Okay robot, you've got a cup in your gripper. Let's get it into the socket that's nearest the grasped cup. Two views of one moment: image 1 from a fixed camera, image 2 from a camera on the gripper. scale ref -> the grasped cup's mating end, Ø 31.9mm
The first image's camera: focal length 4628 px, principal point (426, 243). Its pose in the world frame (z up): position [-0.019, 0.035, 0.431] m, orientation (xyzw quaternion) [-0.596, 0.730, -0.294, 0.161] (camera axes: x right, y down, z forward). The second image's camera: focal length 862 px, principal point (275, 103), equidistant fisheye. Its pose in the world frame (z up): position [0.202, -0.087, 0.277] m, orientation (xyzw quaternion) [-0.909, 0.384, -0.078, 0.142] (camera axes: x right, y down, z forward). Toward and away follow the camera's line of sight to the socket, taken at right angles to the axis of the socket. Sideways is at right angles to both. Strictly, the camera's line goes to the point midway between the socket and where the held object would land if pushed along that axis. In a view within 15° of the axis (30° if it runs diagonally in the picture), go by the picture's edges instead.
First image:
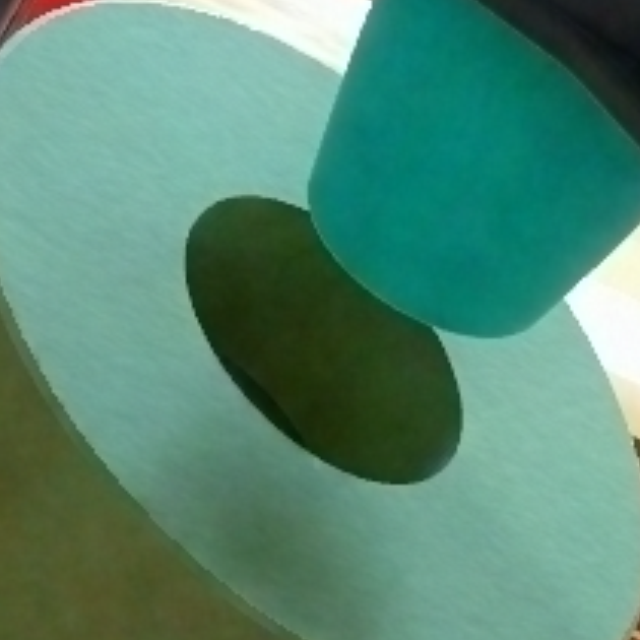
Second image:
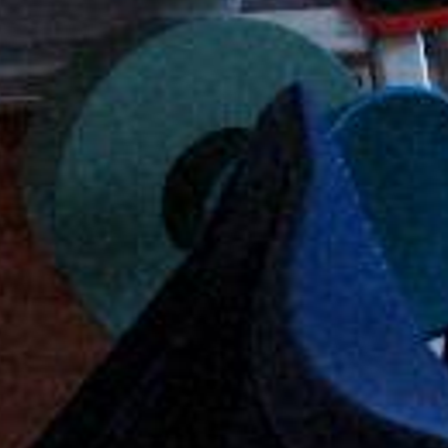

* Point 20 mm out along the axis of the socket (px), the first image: (461, 211)
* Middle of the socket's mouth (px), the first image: (325, 338)
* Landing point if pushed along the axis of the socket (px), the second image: (234, 201)
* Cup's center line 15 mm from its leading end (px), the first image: (500, 129)
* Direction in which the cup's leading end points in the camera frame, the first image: [-0.47, 0.73, 0.49]
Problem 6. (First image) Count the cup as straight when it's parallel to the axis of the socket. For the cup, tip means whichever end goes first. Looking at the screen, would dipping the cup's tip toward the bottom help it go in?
No
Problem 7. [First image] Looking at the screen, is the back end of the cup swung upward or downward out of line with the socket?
upward
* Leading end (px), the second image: (259, 215)
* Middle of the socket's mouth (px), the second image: (232, 200)
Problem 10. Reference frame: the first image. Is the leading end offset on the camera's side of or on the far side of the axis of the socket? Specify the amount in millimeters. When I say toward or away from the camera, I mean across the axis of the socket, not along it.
1 mm to the far side
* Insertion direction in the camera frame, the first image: [-0.63, 0.58, 0.52]
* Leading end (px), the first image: (421, 251)
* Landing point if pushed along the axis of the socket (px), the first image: (329, 337)
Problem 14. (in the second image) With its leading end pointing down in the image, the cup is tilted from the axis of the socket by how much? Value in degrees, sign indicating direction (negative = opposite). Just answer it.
12
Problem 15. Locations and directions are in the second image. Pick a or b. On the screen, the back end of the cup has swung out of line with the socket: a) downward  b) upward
b
